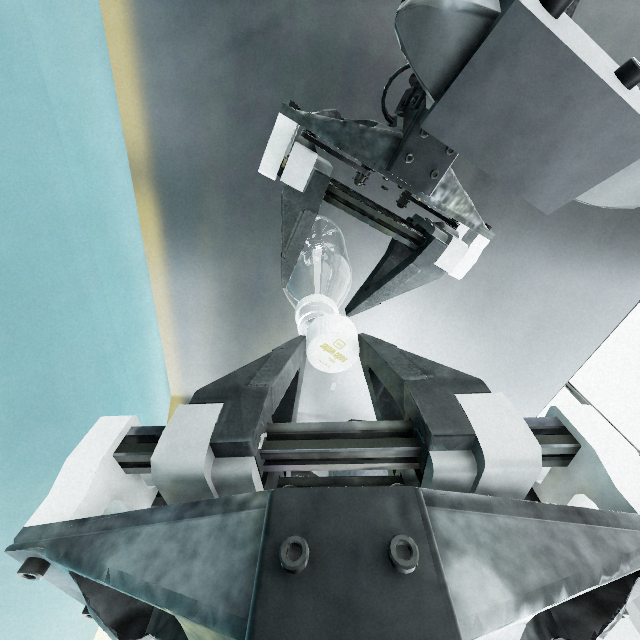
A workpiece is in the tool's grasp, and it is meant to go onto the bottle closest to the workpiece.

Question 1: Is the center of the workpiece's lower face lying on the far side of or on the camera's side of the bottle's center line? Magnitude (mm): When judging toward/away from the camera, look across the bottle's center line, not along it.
Camera's side, 8 mm
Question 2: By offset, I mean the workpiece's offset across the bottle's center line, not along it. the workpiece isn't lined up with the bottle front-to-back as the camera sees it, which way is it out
forward, toward the camera
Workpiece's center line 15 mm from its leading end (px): x=332, y=349
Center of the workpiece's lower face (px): x=331, y=334
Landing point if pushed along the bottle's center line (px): x=330, y=321
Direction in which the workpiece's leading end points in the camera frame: [0.01, -0.53, 0.85]
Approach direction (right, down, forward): [-0.01, -0.55, 0.84]
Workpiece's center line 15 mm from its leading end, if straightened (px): x=333, y=350
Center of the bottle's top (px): x=316, y=331
